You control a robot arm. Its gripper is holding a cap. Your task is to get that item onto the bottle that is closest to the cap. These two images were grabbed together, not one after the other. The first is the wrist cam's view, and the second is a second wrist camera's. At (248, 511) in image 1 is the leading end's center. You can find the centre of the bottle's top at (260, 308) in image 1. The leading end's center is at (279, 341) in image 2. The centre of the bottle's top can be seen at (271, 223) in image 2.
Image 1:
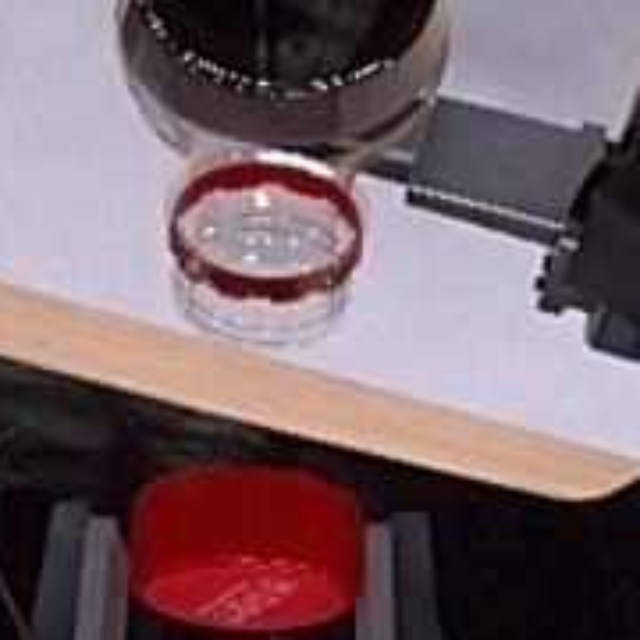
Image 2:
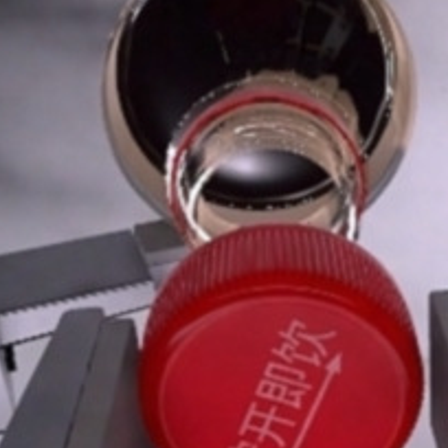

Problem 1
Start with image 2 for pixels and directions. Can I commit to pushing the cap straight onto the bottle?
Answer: Yes. It's lined up and straight, so slide it straight on.
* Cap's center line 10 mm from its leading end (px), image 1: (245, 582)
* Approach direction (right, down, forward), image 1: [0.04, -0.83, 0.55]
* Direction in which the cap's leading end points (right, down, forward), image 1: [0.02, -0.83, 0.56]
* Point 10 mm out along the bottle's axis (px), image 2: (273, 253)
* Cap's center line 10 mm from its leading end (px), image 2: (281, 391)
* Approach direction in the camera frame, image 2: [-0.07, -0.48, 0.88]
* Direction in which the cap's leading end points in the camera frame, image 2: [-0.05, -0.48, 0.87]
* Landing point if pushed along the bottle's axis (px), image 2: (269, 226)
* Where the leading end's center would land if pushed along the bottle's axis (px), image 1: (262, 306)
